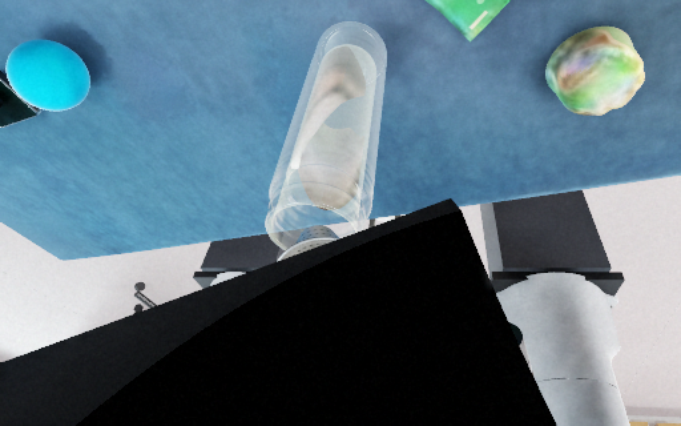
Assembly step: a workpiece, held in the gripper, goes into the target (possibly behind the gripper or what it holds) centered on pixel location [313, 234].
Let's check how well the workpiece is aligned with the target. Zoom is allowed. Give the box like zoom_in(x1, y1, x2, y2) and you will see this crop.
zoom_in(250, 150, 430, 330)
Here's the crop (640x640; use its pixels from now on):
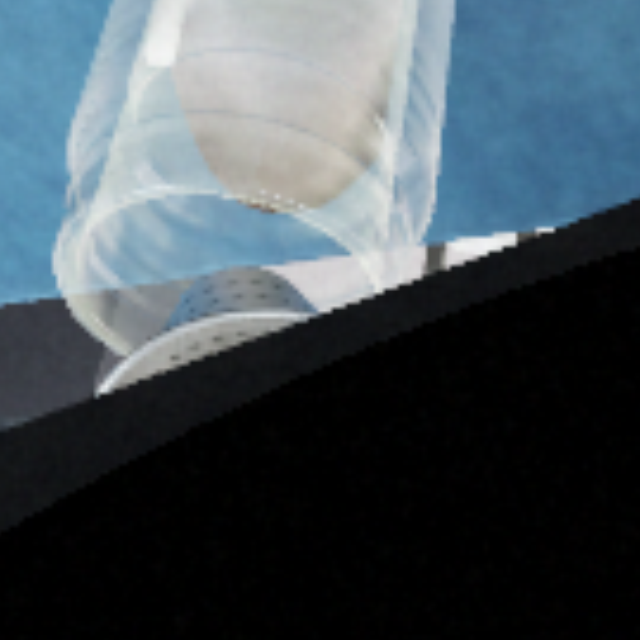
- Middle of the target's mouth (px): (224, 299)
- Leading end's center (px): (240, 317)
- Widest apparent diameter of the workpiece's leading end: 138 px
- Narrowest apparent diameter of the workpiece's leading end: 106 px
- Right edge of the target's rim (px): (375, 330)
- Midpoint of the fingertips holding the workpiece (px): (253, 470)
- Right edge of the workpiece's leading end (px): (307, 323)
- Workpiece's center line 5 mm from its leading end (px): (242, 338)
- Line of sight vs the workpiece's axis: 39°
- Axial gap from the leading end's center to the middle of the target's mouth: 6.1 mm
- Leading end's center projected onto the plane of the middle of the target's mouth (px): (246, 286)
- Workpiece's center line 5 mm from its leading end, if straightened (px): (234, 344)
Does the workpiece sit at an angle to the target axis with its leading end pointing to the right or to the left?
Left
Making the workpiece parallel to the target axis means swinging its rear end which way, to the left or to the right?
Left
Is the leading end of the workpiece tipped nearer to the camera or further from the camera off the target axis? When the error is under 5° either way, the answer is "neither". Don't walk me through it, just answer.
Further
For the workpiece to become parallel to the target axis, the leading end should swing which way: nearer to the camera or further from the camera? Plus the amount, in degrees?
Nearer, 17°
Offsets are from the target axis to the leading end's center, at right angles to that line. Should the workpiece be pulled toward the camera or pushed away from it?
pushed
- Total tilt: 20°
